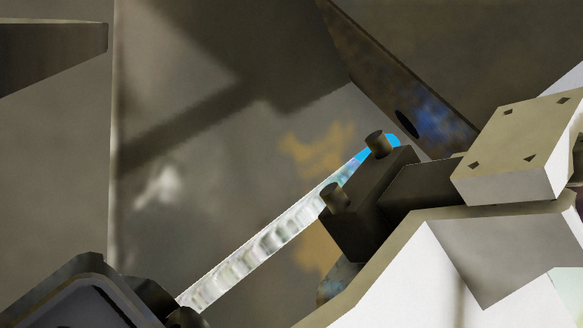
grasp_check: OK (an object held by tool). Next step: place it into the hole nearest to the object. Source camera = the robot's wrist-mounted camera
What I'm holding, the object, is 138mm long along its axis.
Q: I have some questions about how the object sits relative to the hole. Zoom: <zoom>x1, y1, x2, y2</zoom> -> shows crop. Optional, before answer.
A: <zoom>320, 60, 480, 220</zoom>
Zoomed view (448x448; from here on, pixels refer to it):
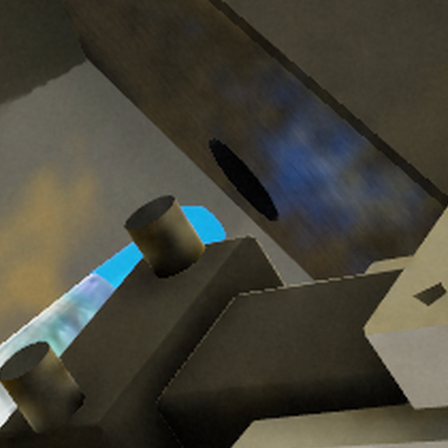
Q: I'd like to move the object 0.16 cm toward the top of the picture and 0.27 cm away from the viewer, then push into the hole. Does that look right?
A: No. Swing the object's back end 8° away from the viewer, pivoting on its leading end. Then make that move, and slide it straight in.
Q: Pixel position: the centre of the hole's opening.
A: (243, 179)
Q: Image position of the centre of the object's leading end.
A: (211, 222)
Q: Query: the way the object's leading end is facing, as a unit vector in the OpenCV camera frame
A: [0.78, -0.61, 0.14]
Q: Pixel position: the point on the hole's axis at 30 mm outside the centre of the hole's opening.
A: (45, 335)
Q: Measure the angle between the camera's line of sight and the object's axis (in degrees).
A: 72°
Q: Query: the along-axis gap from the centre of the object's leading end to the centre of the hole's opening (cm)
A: 0.67 cm
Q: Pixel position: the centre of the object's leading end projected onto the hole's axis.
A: (199, 214)
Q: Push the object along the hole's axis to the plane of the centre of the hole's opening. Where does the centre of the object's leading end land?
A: (255, 187)
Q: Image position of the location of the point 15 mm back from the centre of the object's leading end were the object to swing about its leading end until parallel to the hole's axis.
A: (111, 301)
